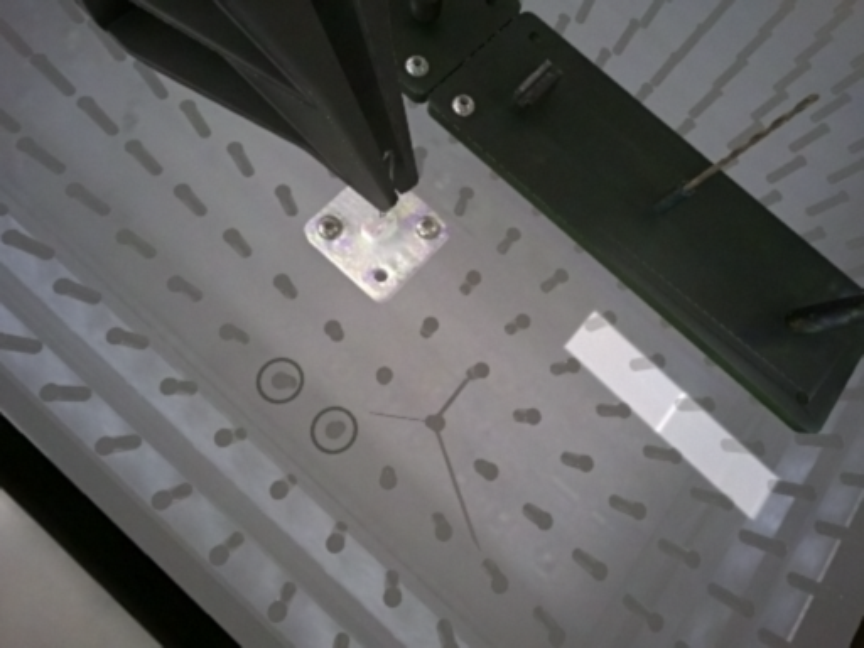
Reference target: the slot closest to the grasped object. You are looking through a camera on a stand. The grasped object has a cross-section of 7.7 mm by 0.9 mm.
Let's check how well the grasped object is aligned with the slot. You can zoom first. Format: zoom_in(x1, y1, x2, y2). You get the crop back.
zoom_in(280, 120, 450, 290)
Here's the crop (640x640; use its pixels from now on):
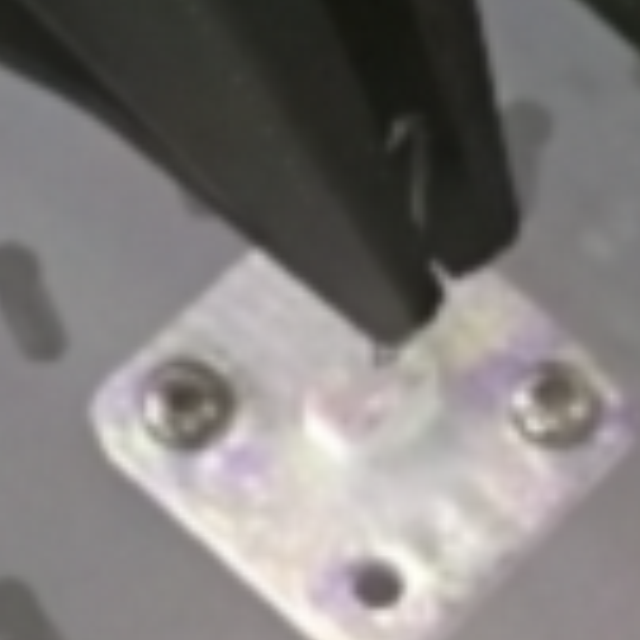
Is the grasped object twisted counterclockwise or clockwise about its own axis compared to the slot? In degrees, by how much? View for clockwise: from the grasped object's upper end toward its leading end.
Counterclockwise, 6°
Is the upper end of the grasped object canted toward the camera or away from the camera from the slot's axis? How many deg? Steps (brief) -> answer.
Leading end at [399, 351]
30 mm back along its center line: [400, 163]
If it were straight, that would be at [404, 159]
The difference has a component of 4.3 px toward the camera
At about 12.27 px/mm, that's 4.3 / 12.27 = 0.4 mm
Its upper end leans asin(0.4 / 30) = 1° that way, so its leading end points away from the camera
Answer: Toward, 1°
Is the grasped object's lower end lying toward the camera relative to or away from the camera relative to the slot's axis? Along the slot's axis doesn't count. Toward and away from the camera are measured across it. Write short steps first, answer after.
Leading end at [399, 351], slot at [371, 379]
Gap along the axis ≈ 1.9 mm
Pushed straight in, it lands at [398, 361]
Its miss has a component of 19.6 px away from the camera
Scale that way ≈ 9.89 px/mm
Offset = 19.6 / 9.89 = 2.0 mm
Answer: Away
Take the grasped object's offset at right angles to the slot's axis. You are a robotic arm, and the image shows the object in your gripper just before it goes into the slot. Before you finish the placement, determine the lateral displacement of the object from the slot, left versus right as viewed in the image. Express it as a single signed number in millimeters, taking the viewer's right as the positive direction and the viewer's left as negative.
+2.6 mm
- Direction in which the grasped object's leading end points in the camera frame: [-0.11, 0.19, 0.98]
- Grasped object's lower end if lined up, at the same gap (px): [371, 370]
